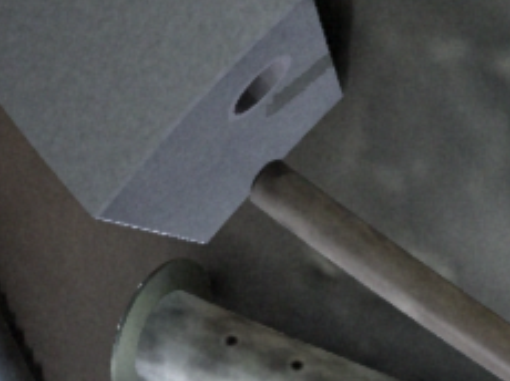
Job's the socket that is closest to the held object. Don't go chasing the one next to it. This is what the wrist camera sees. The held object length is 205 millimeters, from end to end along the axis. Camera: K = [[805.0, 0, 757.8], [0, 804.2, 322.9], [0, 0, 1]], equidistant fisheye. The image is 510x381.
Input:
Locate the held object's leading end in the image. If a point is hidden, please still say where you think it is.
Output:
[261, 177]
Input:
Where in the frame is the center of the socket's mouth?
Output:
[259, 87]
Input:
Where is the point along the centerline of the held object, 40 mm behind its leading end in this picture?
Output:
[488, 333]
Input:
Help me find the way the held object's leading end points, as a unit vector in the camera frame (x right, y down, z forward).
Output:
[-0.79, -0.54, -0.28]
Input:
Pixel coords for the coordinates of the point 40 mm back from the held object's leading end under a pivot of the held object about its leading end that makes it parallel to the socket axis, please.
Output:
[459, 369]
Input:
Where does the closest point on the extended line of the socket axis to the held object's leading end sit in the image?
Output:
[294, 124]
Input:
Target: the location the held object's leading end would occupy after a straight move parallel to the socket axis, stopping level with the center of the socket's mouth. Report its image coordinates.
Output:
[228, 142]
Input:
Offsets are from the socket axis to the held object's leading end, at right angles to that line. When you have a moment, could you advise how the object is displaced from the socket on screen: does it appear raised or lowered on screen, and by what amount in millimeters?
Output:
Lowered, 8.3 mm
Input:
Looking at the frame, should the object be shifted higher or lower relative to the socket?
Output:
Higher
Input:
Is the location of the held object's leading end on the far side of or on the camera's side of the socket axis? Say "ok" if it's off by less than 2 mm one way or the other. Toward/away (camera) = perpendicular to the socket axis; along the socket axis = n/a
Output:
Far side
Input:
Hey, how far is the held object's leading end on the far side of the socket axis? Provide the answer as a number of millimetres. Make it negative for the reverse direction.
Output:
7.7
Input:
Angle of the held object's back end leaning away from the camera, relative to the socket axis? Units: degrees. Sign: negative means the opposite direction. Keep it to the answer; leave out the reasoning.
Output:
-5
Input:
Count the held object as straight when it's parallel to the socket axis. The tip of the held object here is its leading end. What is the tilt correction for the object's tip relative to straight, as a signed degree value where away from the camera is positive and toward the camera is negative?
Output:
-5°
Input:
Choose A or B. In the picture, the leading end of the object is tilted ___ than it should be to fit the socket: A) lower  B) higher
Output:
A
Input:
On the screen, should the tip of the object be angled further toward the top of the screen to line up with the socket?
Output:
Yes
